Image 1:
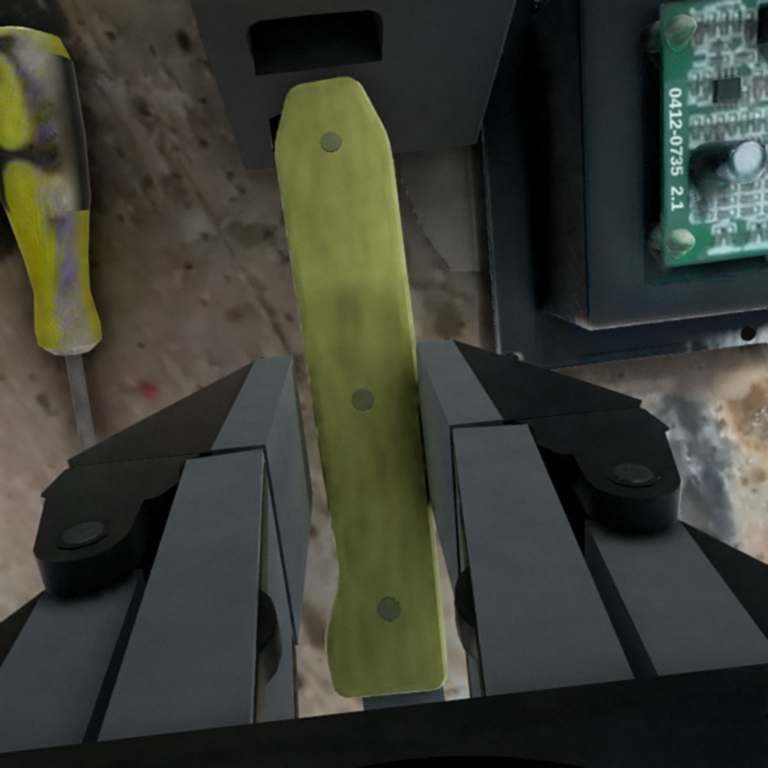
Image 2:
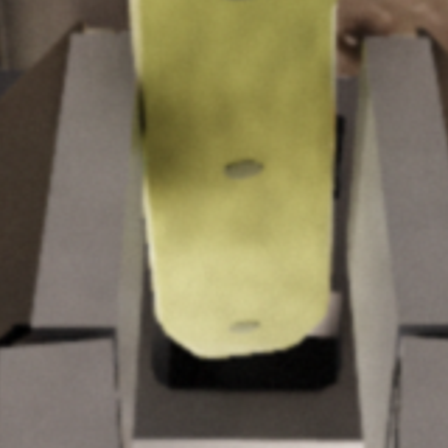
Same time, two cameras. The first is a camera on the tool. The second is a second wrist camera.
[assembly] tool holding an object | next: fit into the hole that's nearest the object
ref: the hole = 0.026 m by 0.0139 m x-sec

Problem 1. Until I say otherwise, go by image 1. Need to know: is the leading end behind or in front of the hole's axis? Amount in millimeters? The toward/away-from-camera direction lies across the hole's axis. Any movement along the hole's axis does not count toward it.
0.2 mm in front
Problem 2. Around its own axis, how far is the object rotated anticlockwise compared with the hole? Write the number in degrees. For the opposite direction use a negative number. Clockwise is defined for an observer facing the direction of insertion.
+8.3
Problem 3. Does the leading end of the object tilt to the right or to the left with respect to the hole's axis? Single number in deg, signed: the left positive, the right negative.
-1.0
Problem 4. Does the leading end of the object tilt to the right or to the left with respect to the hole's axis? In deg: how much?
1.0° right
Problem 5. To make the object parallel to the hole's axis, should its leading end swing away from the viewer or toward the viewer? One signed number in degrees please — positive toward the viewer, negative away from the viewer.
-7.2
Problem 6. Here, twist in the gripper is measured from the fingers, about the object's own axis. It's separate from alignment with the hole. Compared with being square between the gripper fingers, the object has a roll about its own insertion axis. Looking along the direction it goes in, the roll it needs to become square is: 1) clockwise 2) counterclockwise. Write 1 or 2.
1
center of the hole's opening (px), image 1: (316, 43)
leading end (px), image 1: (324, 89)
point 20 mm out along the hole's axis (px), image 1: (329, 132)
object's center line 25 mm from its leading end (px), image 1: (340, 215)
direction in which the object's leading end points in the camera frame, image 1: [-0.13, -0.99, 0.11]
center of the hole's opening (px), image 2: (248, 341)
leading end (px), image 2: (244, 325)
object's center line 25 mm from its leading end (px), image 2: (243, 254)
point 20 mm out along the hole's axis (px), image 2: (244, 309)
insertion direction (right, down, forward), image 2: [-0.07, 0.39, 0.92]
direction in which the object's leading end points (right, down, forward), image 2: [-0.08, 0.50, 0.86]
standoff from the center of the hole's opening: 10.7 mm
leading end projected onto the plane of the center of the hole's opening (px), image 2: (246, 342)
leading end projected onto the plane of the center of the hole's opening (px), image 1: (317, 42)
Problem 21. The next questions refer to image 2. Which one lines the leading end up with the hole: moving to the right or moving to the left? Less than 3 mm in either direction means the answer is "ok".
ok
